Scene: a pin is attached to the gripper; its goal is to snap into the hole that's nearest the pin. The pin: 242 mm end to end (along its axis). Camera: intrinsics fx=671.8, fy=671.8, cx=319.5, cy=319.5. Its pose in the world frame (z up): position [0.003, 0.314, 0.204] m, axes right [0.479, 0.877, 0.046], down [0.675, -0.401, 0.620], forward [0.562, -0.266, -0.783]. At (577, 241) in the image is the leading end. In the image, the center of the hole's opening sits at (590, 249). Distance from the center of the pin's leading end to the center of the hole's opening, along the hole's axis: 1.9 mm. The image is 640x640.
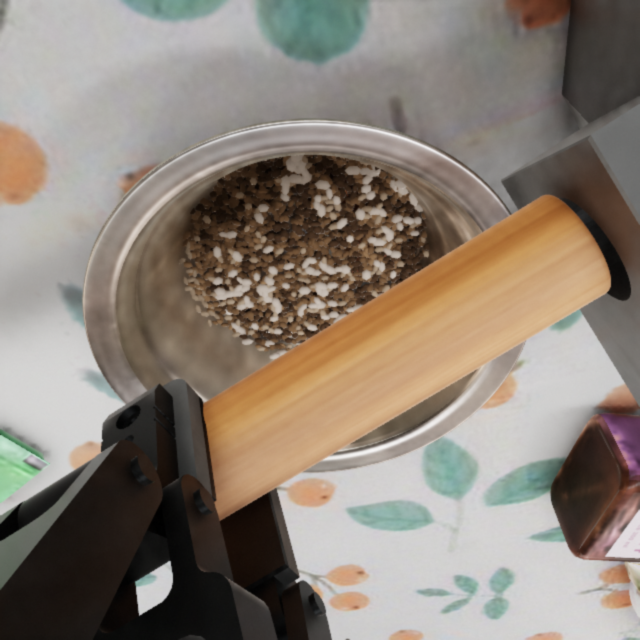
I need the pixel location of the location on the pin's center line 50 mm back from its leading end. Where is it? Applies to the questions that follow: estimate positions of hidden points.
(390, 353)
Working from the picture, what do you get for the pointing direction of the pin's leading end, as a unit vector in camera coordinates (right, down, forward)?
[0.85, -0.52, -0.10]
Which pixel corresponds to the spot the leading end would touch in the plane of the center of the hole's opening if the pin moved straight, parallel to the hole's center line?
(584, 237)
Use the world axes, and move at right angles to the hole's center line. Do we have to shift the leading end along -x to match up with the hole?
No
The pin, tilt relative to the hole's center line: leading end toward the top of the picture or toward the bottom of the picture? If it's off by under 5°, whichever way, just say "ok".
ok
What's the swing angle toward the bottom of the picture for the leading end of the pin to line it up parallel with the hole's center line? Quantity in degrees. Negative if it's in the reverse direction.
-1
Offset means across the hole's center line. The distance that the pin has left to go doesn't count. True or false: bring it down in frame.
True
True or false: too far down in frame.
False
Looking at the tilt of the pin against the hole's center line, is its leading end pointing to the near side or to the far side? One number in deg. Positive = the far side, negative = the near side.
-1
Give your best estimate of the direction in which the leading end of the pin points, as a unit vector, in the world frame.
[0.00, 0.98, -0.21]
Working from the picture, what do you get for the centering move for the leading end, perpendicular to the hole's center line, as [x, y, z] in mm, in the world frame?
[3.3, 0.2, 0.7]
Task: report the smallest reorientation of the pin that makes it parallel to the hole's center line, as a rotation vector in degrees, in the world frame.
[-2, 0, 0]
